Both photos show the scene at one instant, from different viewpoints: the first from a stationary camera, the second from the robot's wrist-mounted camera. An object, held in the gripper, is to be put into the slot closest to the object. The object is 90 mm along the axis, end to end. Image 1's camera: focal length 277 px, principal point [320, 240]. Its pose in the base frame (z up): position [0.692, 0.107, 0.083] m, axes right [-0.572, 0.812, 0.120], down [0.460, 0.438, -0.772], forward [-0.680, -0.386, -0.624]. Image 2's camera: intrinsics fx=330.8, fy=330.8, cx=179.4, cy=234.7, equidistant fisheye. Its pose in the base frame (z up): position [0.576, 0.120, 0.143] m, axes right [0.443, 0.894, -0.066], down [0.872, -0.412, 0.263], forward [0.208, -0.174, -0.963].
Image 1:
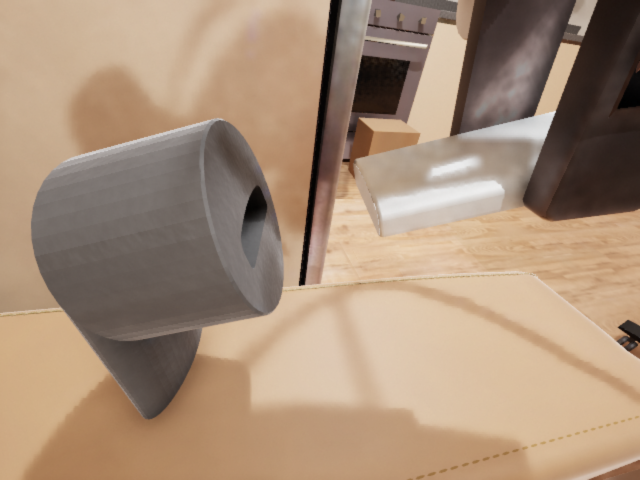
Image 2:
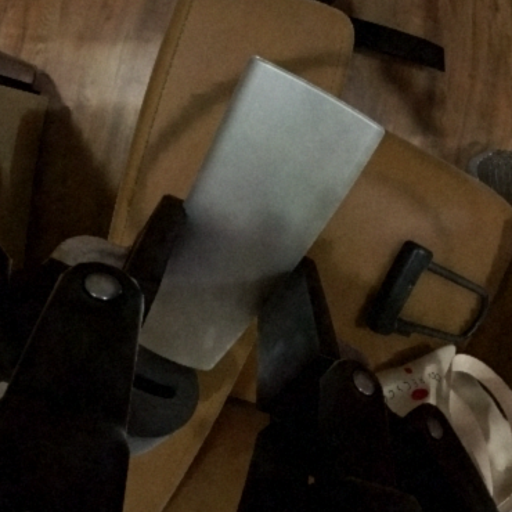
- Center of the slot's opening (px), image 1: [255, 218]
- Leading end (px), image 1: [363, 190]
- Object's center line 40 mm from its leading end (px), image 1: [520, 154]
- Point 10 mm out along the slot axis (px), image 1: [289, 210]
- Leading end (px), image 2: [170, 348]
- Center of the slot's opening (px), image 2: [141, 378]
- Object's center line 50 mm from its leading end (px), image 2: [238, 240]
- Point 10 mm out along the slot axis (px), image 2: [148, 367]
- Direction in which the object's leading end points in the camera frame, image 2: [-0.35, 0.75, 0.56]
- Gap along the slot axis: 30.7 mm
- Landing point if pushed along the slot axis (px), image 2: [144, 383]
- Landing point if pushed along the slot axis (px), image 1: [251, 216]

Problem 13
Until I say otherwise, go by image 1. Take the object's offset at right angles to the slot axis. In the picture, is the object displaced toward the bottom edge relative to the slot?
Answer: No

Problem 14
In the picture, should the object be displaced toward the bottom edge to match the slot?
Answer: Yes

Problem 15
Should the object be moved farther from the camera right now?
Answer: Yes

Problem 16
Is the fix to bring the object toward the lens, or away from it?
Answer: Away from the lens, 2.5 mm.

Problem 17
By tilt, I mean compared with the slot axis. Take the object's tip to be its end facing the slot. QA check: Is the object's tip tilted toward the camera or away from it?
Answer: The tip is tilted 2° toward the camera.

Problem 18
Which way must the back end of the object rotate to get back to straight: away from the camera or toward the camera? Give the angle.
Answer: Toward the camera, 2°

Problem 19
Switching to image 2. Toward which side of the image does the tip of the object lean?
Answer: Right

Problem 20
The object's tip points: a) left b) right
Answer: b
